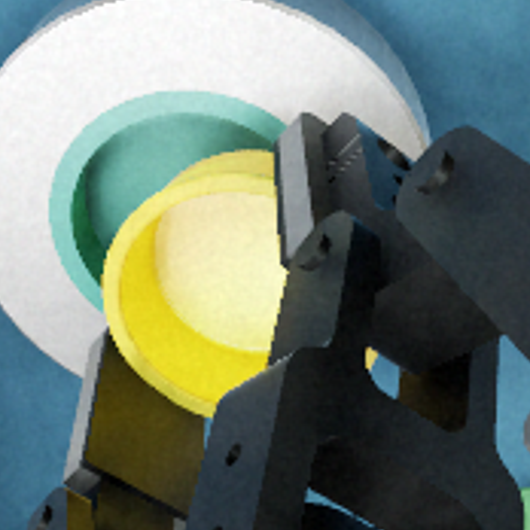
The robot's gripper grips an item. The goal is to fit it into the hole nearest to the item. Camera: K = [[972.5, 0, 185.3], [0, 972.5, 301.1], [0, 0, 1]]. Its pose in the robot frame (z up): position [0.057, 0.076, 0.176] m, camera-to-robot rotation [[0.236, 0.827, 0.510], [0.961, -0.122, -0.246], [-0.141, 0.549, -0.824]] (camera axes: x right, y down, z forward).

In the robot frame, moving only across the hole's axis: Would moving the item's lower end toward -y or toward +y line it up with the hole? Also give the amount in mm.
11.7 mm -y
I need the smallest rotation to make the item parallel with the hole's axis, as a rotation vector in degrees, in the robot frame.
[-3, 4, 0]
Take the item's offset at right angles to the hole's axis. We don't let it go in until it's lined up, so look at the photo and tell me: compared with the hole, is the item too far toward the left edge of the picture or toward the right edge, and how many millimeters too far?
Toward the right edge, 12.5 mm
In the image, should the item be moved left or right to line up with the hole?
Left
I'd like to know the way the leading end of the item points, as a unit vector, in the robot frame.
[0.07, 0.05, -1.00]
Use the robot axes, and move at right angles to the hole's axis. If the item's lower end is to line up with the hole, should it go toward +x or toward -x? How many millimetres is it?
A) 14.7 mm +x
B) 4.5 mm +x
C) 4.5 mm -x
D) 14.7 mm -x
C
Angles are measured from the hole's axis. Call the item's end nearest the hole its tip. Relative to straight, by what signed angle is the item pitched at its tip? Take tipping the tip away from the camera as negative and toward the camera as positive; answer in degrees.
-3°
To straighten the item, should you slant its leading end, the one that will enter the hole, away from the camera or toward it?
toward
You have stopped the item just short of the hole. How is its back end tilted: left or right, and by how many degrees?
Left, 4°
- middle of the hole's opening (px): [192, 230]
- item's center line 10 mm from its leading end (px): [248, 283]
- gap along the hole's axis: 5.4 mm
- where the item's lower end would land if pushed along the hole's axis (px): [259, 242]
